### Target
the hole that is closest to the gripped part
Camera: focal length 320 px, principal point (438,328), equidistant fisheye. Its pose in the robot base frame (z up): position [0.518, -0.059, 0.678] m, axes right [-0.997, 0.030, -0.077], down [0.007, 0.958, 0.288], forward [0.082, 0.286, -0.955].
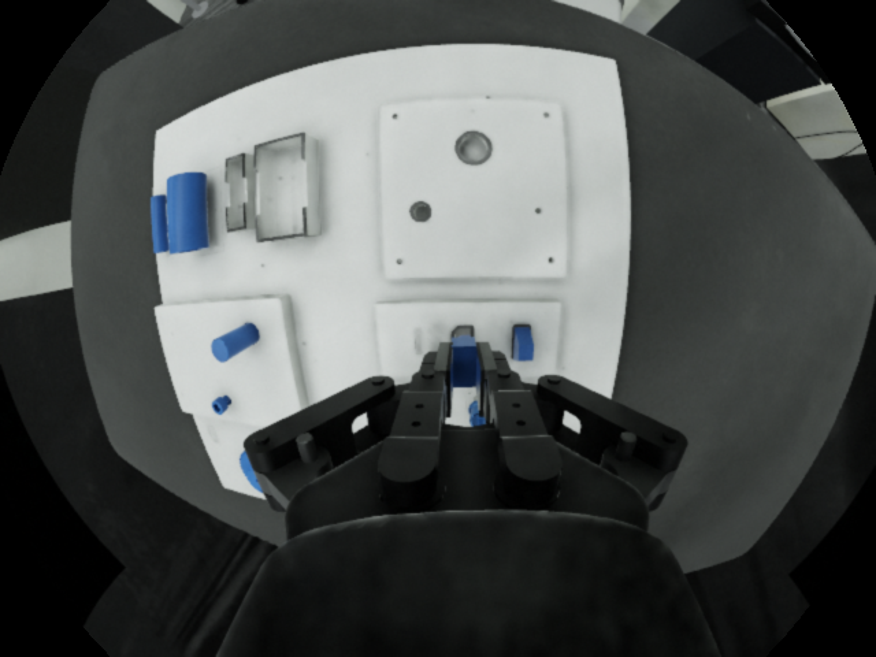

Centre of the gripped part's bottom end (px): (463,350)
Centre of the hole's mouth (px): (462,342)
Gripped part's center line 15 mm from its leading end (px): (463,358)
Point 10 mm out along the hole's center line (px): (462,348)

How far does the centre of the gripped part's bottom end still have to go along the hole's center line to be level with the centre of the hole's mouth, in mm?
Hard to tell from this far: probably 12 to 33 mm. A closer look would help.
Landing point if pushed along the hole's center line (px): (463,339)
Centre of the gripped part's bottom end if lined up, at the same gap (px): (462,354)

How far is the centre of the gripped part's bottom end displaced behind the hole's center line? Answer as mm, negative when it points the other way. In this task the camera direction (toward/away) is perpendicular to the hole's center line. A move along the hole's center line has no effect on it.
-2.5

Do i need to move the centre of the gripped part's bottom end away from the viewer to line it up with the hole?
Yes

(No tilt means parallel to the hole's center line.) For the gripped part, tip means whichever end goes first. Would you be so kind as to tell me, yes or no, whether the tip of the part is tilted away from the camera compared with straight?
Yes

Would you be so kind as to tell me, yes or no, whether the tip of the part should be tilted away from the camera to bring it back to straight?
No

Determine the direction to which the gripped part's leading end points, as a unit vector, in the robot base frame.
[0.02, 0.06, -1.00]

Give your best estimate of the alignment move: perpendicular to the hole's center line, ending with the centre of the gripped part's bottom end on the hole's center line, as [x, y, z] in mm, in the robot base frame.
[0.4, 2.5, 0.0]
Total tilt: 3°
